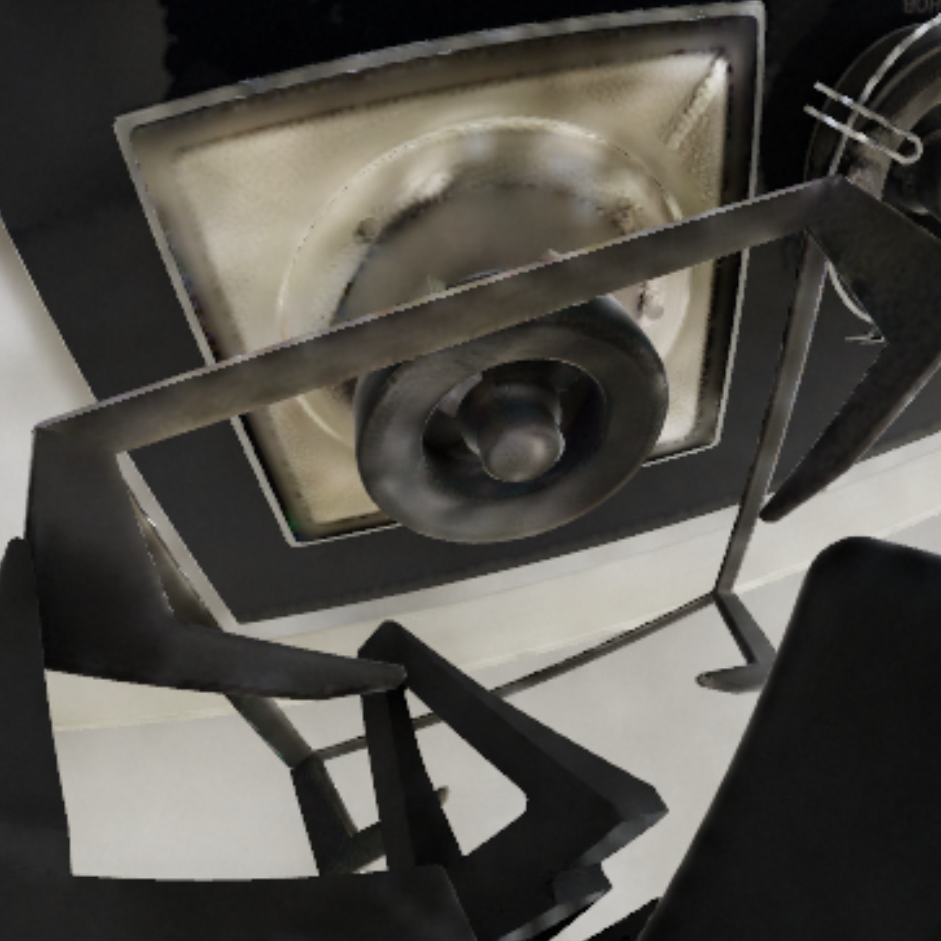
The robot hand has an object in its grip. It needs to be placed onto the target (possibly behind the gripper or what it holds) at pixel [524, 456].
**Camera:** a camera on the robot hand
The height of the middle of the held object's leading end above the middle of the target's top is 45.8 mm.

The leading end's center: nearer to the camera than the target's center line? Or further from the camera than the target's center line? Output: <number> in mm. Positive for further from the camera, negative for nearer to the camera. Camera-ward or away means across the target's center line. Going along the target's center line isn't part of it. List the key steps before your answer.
Leading end at [518, 553], target at [524, 456]
Gap along the axis ≈ 45.8 mm
Pushed straight on, it lands at [487, 455]
Its miss has a component of 13.0 px nearer to the camera
Scale that way ≈ 1.74 px/mm
Offset = 13.0 / 1.74 = 7.5 mm
Answer: -7.5

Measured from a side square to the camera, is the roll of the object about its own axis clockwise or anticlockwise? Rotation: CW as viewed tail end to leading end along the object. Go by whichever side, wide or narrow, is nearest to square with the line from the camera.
Clockwise

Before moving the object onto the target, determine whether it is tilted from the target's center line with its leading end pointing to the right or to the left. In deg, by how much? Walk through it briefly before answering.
Leading end at [518, 553]
50 mm back along its center line: [585, 677]
If it were straight, that would be at [558, 686]
The difference has a component of 28.1 px to the right
At about 3.43 px/mm, that's 28.1 / 3.43 = 8.2 mm
Its tail end leans asin(8.2 / 50) = 9° that way, so its leading end points to the left
Answer: 9 degrees left

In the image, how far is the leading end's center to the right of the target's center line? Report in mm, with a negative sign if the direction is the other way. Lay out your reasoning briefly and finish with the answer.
Leading end at [518, 553], target at [524, 456]
Gap along the axis ≈ 45.8 mm
Pushed straight on, it lands at [487, 455]
Its miss has a component of 34.8 px to the left
Scale that way ≈ 2.67 px/mm
Offset = 34.8 / 2.67 = 13.0 mm
Answer: -13.0
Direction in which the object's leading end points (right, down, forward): [-0.31, -0.57, 0.76]
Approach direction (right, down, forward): [-0.15, -0.61, 0.78]
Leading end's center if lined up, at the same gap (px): [558, 552]
